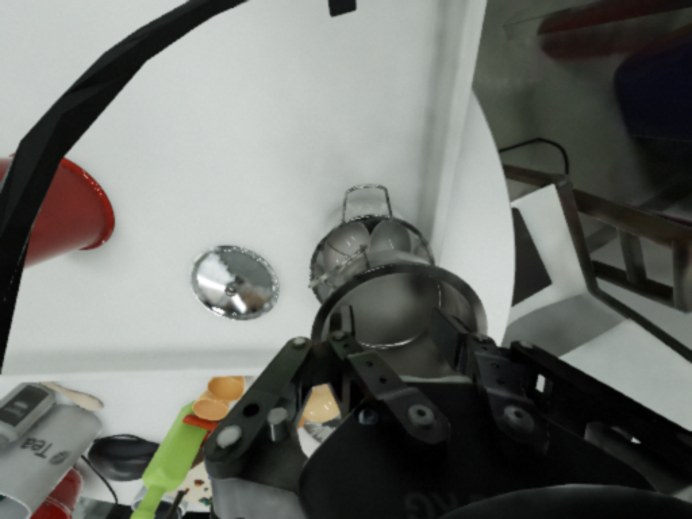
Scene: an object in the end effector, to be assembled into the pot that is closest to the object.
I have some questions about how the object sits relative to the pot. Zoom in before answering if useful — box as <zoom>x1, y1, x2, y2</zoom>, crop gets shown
<zoom>230, 190, 480, 440</zoom>
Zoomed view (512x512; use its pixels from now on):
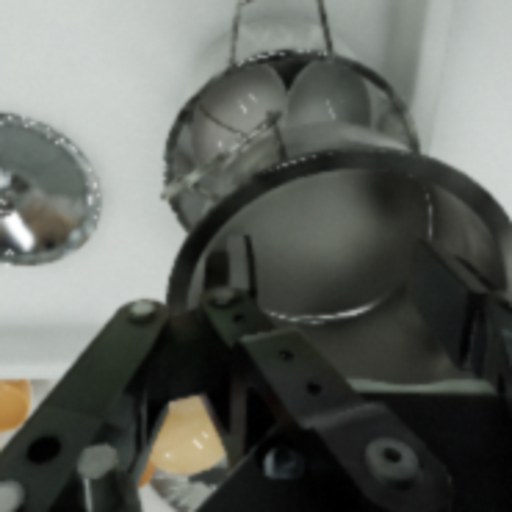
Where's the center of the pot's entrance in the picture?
[292, 175]
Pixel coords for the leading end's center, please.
[319, 229]
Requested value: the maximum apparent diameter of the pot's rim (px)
242
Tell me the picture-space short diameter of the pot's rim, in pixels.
208
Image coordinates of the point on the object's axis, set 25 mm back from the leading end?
[332, 271]
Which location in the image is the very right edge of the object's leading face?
[433, 201]
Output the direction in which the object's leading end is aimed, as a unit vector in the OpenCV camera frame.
[-0.02, -0.37, 0.93]
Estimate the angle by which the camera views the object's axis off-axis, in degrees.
33.2
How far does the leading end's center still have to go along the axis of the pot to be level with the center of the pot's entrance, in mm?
14 mm
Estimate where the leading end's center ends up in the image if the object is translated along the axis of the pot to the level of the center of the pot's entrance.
[313, 208]
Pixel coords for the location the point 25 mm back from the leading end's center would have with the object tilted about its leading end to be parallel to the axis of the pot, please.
[332, 276]
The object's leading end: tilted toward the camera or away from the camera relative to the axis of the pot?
away
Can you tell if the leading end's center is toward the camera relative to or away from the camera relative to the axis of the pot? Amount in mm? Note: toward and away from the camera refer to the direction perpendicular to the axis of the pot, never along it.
16 mm away
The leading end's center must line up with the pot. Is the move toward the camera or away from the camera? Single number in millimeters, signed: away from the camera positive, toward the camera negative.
-16
